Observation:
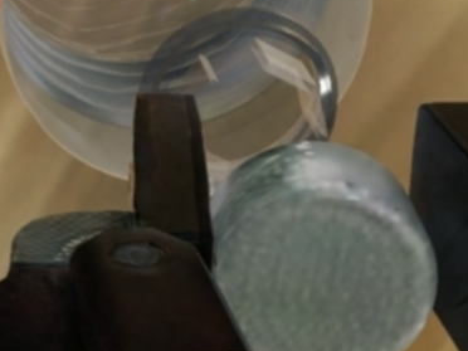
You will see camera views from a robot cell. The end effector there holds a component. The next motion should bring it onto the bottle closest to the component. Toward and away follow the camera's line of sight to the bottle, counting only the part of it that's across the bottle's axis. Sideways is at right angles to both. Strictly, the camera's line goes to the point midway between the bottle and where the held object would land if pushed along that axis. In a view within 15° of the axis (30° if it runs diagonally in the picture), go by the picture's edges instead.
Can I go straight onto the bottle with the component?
No. Tilt the component's rear end 6° to the right, pivoting on its leading end. Move the component 3.1 mm further from the camera. Then guide it straight on.

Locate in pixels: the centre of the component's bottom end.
x=307, y=239

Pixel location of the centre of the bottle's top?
x=254, y=132

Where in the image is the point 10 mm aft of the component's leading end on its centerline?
x=323, y=291

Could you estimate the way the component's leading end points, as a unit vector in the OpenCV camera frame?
[-0.03, -0.35, 0.94]

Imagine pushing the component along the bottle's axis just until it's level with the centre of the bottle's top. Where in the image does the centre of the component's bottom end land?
x=243, y=116
